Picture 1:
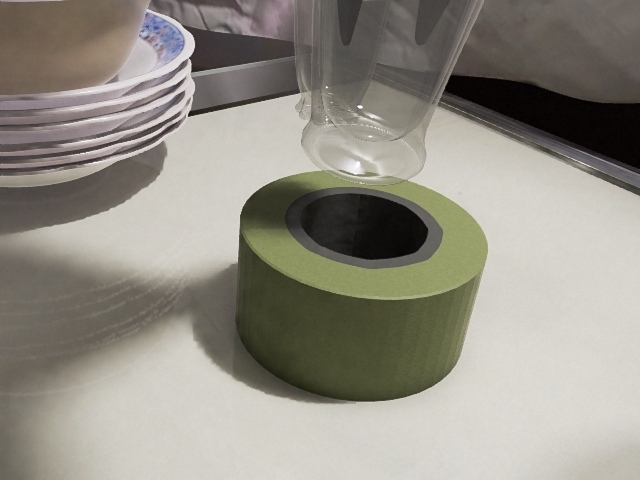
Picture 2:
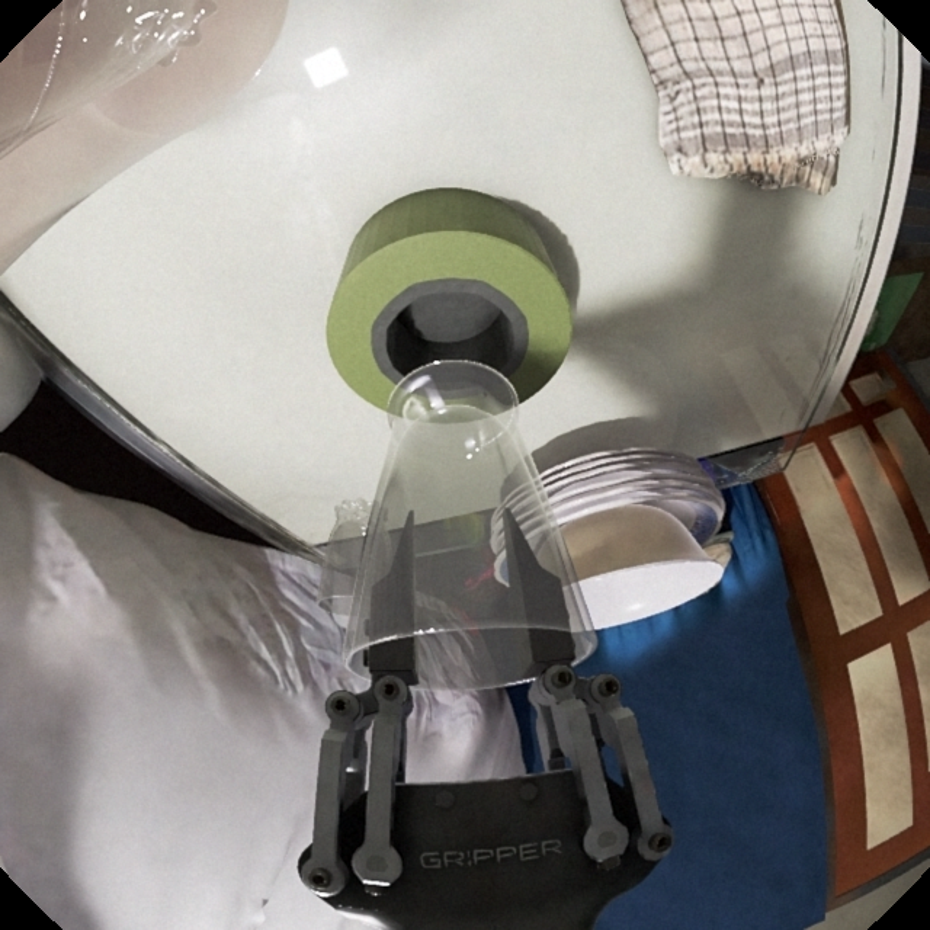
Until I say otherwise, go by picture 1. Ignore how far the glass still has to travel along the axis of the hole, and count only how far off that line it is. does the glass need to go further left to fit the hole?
no
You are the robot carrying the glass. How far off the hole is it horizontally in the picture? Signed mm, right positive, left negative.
-5.5 mm
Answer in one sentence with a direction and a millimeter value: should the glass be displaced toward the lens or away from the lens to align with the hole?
It should be displaced 10.1 mm toward the lens.
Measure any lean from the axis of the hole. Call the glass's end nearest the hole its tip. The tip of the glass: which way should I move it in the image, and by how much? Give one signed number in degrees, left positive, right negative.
-3°
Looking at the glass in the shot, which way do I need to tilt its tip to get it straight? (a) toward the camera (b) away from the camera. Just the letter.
a
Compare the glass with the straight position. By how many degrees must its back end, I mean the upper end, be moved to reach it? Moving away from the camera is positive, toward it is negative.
+6°
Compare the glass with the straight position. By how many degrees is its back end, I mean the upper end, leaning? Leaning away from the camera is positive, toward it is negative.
-6°
